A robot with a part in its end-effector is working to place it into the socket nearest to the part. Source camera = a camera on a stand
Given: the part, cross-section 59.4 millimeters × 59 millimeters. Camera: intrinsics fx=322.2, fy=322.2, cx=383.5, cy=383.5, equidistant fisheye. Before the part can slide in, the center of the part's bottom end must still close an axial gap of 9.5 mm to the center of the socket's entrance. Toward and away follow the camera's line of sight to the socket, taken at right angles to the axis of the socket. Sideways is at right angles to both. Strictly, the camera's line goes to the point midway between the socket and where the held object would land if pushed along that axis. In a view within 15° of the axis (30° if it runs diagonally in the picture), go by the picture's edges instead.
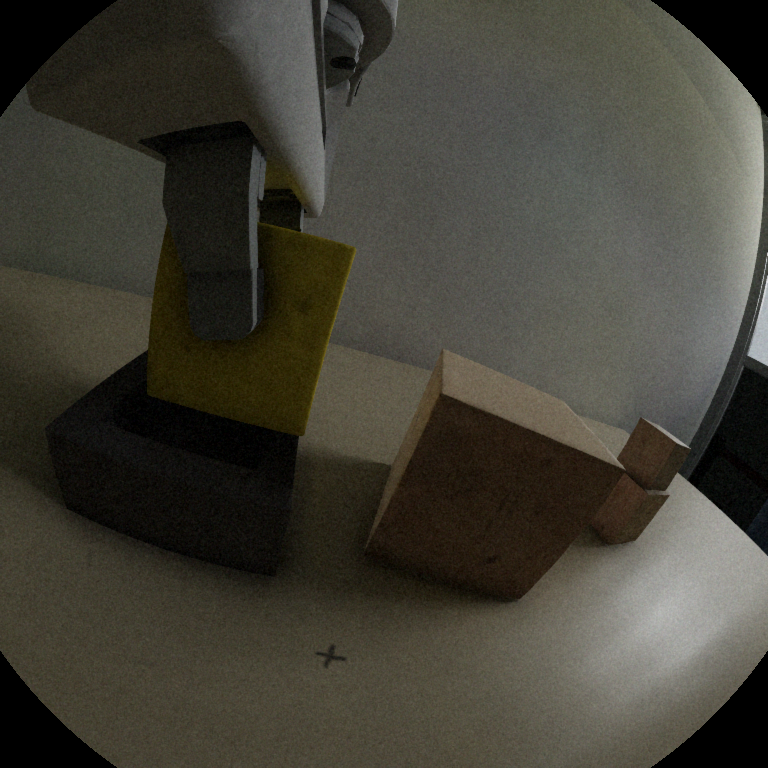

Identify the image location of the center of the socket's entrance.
(199, 404)
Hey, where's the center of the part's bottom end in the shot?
(241, 383)
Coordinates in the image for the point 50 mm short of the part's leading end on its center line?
(266, 263)
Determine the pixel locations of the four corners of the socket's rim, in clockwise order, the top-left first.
(98, 420), (166, 361), (279, 392), (256, 470)
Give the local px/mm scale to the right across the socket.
2.3
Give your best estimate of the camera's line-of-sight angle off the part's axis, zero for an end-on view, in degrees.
65°
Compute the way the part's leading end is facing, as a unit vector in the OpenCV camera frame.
[-0.31, 0.89, 0.33]
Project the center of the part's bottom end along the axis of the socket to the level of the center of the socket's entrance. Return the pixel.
(238, 403)
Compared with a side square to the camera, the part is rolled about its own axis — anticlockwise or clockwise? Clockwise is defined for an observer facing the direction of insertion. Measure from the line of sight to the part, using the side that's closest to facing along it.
Clockwise
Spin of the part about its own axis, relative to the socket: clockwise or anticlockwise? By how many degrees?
Clockwise, 1°
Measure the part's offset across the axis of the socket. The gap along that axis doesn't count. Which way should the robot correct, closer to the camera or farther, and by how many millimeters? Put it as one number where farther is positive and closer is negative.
-5 mm
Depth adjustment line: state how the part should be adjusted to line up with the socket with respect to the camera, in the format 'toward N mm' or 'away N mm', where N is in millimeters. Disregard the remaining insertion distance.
toward 5 mm
